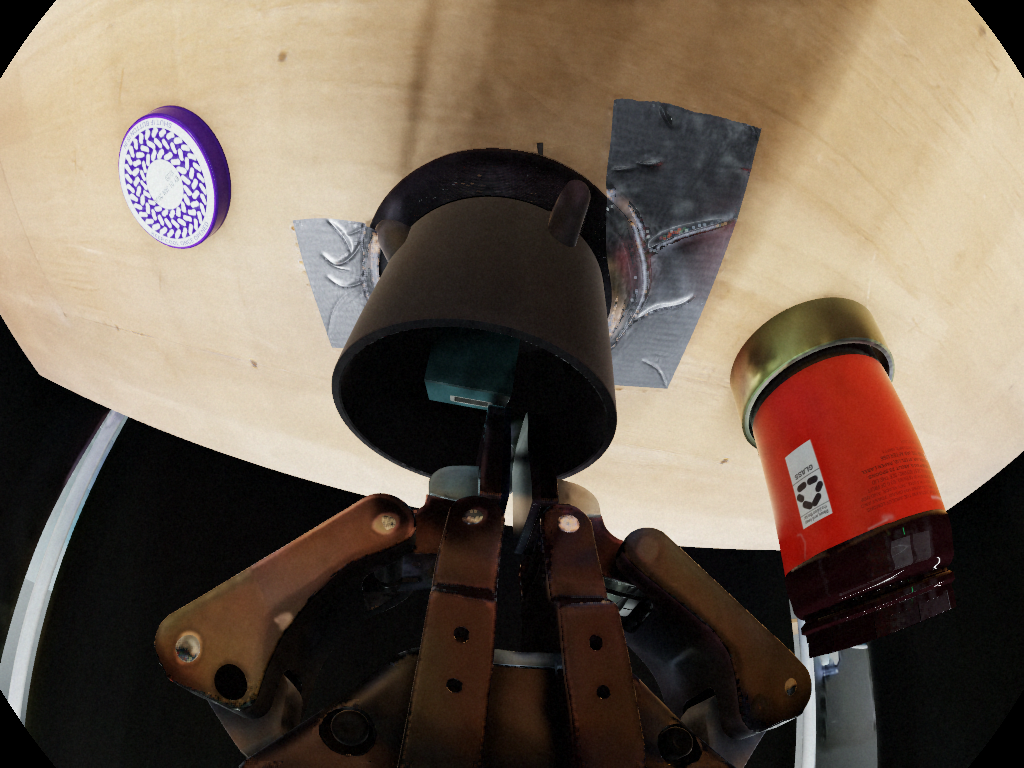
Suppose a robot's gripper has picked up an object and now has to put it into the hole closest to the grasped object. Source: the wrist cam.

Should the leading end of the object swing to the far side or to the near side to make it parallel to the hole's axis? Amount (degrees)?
Near side, 1°
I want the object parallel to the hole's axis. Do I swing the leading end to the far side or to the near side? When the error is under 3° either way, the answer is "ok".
ok
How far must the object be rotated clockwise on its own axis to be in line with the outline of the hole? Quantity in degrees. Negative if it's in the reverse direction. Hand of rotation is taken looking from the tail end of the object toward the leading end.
-14
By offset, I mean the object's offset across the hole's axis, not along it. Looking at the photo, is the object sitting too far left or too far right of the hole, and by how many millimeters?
Too far right, 14.0 mm
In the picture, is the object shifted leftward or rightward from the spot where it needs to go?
It's shifted rightward.
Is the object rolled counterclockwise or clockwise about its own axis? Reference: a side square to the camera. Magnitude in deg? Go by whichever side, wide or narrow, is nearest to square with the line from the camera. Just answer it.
Clockwise, 19°
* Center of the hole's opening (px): (471, 401)
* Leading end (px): (511, 413)
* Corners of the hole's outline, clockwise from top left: (454, 396), (488, 402), (487, 406), (454, 401)
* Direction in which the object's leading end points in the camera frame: [0.13, -0.94, 0.32]
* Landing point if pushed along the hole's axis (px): (512, 409)
